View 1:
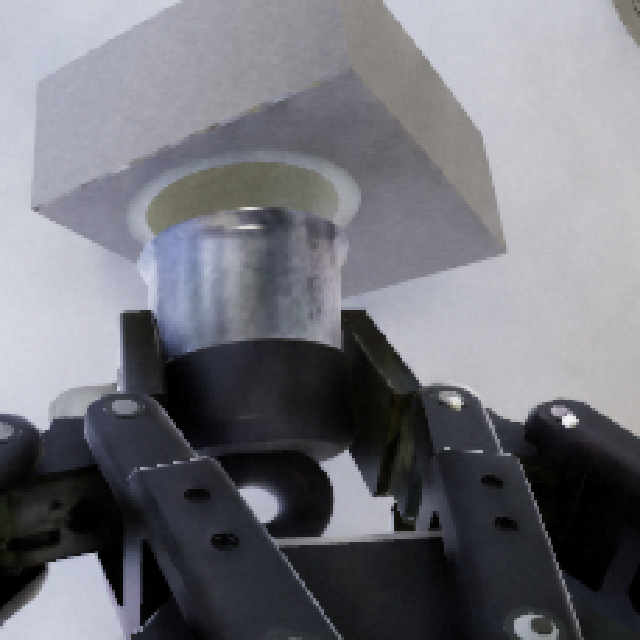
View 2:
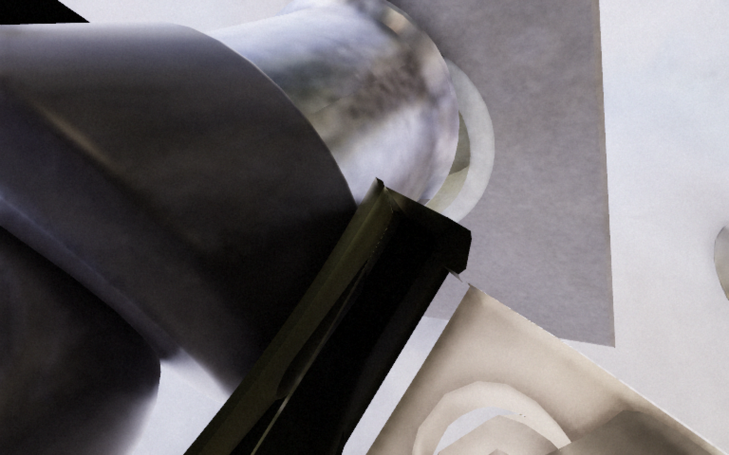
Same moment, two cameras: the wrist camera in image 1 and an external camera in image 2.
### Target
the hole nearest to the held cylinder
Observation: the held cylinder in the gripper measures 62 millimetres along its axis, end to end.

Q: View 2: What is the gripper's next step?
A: Move the held cylinder 8.9 mm down in the image and 9.3 mm farther from the camera. Then slide it straight in.
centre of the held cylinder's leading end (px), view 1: [243, 257]
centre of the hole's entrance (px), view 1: [242, 213]
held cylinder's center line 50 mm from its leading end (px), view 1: [256, 503]
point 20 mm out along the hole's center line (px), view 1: [248, 294]
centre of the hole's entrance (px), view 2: [379, 156]
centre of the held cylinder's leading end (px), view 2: [339, 131]
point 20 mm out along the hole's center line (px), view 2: [333, 195]
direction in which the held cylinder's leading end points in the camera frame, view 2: [0.50, -0.56, 0.66]
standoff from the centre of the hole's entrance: 17.6 mm
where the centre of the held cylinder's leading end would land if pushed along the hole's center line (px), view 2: [384, 103]
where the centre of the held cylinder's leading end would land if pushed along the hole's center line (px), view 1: [238, 183]
